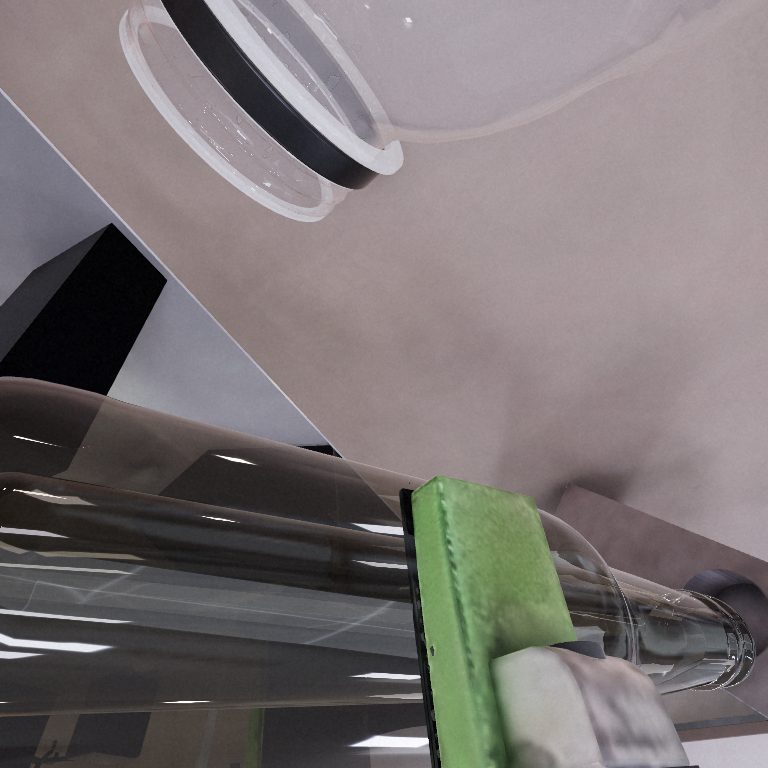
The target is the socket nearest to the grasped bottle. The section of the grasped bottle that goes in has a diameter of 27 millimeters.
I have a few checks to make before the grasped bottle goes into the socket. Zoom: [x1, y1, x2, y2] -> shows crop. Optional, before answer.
[488, 488, 768, 768]
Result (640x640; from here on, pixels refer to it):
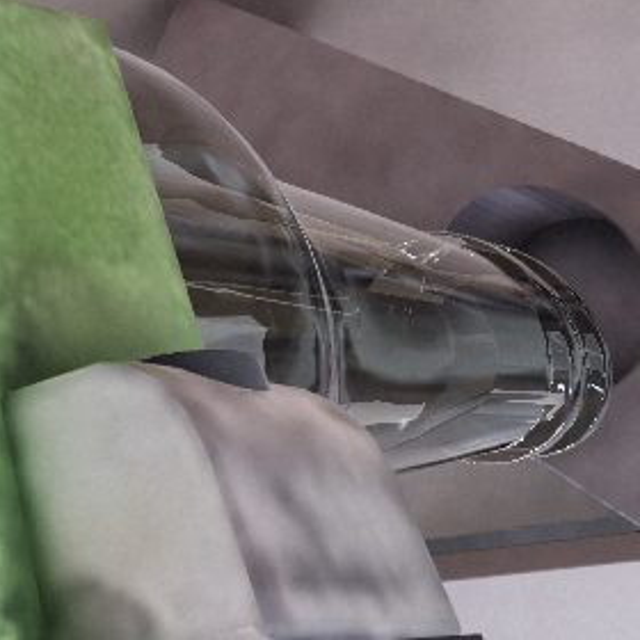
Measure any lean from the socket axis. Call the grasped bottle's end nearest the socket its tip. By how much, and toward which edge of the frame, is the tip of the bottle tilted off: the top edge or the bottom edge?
8° toward the top edge
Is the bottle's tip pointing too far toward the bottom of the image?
No
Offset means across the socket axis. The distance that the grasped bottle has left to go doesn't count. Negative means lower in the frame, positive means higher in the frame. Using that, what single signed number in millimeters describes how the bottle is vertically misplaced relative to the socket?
-9.0 mm
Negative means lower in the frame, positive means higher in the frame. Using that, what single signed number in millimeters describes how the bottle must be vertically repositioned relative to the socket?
+9.0 mm
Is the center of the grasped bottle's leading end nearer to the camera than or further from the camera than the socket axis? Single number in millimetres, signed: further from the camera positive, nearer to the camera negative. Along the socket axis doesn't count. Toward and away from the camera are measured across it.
-0.5
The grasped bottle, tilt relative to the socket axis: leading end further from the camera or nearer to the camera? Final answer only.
further
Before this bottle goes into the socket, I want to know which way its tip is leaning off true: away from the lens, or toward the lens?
Away from the lens
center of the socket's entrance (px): (536, 287)
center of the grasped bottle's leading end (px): (507, 346)
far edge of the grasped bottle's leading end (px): (413, 304)
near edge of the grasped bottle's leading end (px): (615, 395)
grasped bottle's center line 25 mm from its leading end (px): (410, 338)
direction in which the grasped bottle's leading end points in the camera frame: [0.81, 0.30, 0.50]
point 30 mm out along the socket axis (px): (421, 234)
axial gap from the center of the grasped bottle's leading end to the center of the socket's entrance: 4.5 mm
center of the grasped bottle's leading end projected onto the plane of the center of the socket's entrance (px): (523, 353)
